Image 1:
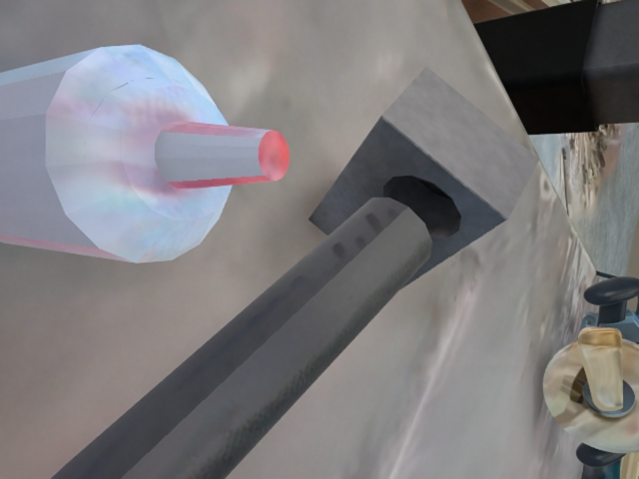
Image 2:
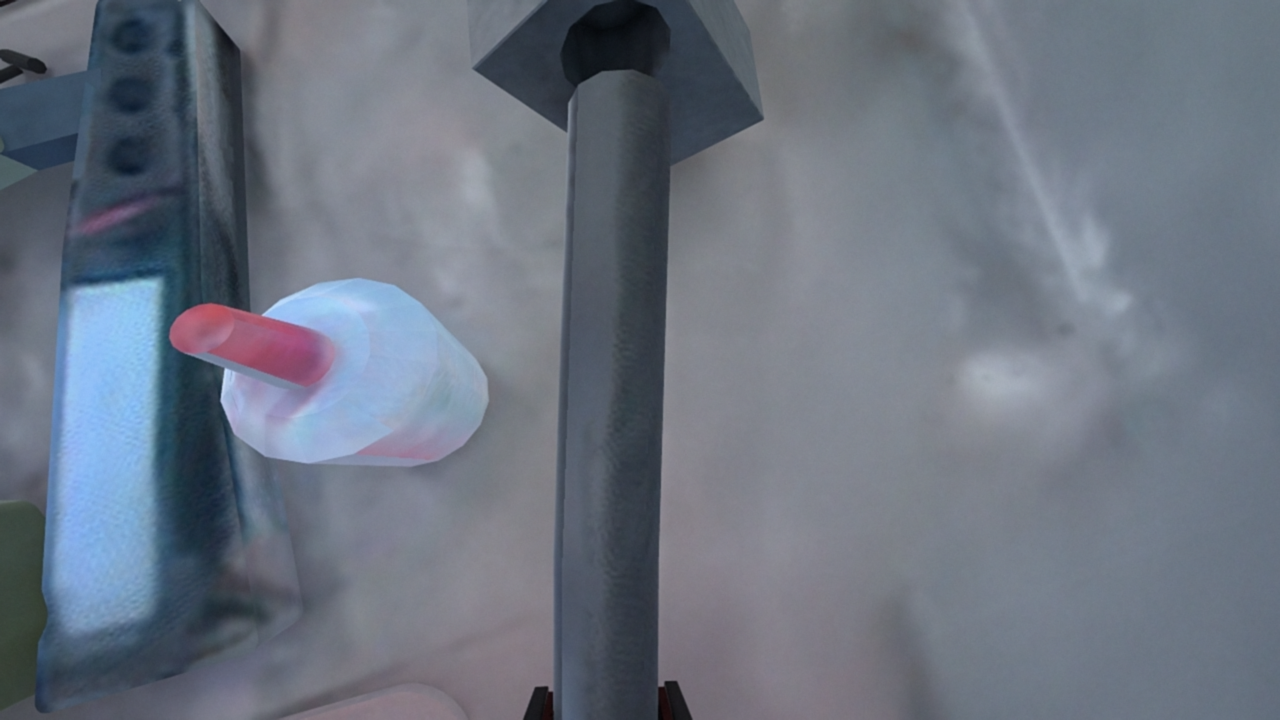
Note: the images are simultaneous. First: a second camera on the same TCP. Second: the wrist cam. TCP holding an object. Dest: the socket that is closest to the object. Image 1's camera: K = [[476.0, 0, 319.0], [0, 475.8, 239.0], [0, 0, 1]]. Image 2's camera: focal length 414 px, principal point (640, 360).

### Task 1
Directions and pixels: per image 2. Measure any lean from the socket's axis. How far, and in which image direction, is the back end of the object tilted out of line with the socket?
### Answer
7.7° to the left
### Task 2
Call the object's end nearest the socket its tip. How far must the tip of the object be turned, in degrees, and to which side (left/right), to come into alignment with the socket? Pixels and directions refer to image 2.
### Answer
7.7 degrees, left
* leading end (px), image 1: (396, 230)
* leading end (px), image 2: (620, 108)
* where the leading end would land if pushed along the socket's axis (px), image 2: (615, 65)
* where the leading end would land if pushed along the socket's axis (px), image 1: (412, 207)
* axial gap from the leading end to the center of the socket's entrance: 16.9 mm
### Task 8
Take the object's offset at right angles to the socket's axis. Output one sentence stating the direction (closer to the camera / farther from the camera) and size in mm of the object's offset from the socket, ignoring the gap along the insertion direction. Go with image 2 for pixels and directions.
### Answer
The object is 4.2 mm farther from the camera.
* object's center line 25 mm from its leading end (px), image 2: (618, 177)
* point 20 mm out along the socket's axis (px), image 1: (401, 235)
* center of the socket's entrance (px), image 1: (420, 208)
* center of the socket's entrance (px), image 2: (615, 55)
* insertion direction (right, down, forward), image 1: [0.54, -0.66, 0.52]
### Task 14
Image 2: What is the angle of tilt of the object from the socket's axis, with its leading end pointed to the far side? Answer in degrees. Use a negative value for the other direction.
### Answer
-2.6
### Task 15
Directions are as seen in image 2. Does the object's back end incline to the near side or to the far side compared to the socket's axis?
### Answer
far side
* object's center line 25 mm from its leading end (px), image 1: (365, 261)
